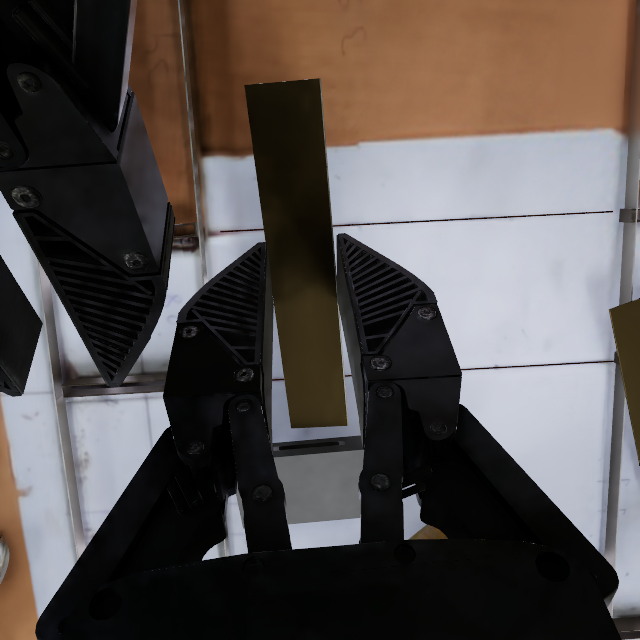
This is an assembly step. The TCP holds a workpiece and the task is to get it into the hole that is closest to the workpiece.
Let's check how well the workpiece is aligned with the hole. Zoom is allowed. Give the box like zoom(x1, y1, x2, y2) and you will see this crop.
zoom(210, 220, 470, 480)
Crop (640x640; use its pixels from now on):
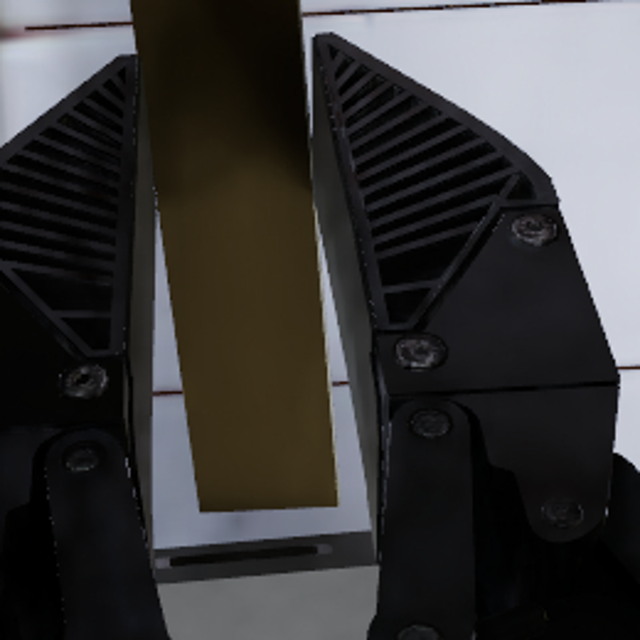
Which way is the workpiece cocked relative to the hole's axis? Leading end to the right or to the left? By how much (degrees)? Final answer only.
Right, 1 degree
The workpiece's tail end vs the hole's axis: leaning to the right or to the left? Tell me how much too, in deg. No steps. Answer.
Left, 1 degree
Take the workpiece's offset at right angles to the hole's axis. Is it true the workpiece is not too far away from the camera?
No
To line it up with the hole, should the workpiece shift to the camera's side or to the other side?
the camera's side
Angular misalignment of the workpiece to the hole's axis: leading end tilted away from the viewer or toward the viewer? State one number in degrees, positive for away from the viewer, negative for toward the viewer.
-8
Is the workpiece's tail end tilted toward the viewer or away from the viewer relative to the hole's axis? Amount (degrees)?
Away, 8 degrees
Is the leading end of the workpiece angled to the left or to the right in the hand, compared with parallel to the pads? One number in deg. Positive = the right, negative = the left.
2
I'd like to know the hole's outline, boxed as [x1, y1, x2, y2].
[169, 545, 318, 566]
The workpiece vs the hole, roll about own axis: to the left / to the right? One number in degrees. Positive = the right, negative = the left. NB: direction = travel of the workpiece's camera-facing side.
-5
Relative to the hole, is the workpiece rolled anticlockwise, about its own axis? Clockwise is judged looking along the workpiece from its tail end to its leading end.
No
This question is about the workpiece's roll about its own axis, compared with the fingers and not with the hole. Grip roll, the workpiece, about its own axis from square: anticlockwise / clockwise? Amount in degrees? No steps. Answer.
Clockwise, 5 degrees
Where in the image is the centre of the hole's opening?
(244, 555)
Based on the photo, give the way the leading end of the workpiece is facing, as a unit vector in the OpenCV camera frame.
[0.09, 0.88, 0.46]
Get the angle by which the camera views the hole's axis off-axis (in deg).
43 degrees
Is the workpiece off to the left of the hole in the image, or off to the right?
It's off to the right.
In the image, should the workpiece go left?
Yes
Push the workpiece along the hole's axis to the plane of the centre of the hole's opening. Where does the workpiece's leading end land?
(271, 527)
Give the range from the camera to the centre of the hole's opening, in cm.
24.6 cm
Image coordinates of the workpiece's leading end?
(270, 508)
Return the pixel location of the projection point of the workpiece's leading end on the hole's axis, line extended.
(242, 536)
